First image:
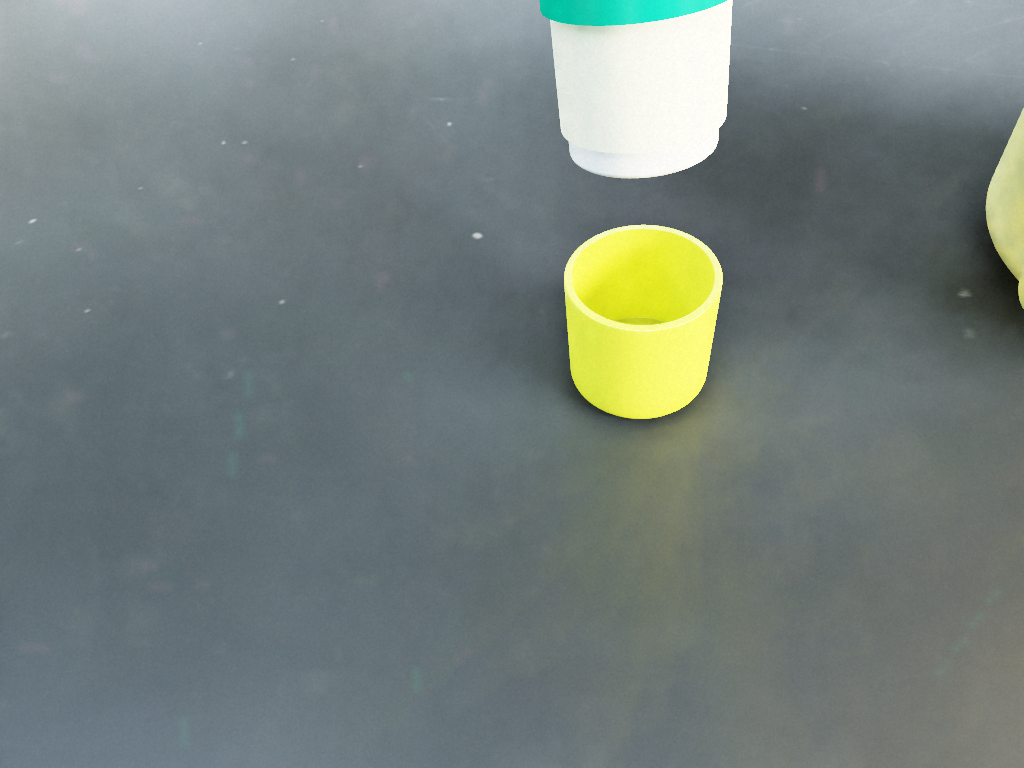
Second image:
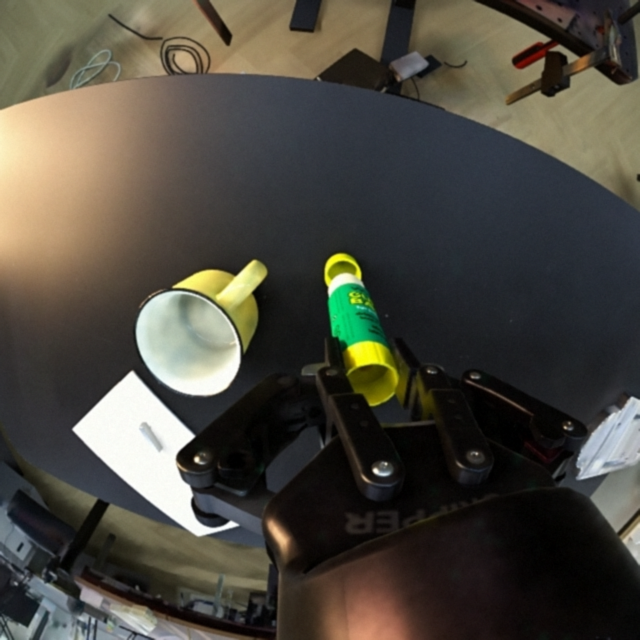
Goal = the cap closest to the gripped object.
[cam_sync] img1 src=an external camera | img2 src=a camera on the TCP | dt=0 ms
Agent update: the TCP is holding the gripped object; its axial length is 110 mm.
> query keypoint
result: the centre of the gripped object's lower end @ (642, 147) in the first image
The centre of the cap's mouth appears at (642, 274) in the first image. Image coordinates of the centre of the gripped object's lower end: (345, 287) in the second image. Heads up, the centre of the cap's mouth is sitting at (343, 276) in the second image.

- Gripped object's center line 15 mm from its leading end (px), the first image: (640, 55)
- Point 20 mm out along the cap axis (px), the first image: (646, 188)
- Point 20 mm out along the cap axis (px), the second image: (344, 282)
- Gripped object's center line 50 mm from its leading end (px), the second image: (354, 321)
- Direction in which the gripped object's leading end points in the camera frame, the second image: [-0.04, -0.51, 0.86]
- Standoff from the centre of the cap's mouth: 26.3 mm
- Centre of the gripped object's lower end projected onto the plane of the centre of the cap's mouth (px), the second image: (344, 279)
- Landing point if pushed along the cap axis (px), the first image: (637, 264)

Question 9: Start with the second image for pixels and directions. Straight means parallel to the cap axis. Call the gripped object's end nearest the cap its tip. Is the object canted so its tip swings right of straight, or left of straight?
Left

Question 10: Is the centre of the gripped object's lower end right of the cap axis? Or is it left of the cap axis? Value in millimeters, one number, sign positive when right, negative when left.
1.0

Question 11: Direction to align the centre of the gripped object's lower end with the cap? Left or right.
Left

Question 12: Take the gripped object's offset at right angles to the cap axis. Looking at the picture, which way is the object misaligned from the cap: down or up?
Down

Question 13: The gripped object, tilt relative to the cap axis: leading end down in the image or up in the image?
Up

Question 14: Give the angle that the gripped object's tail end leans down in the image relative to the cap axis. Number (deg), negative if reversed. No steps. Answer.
9.6
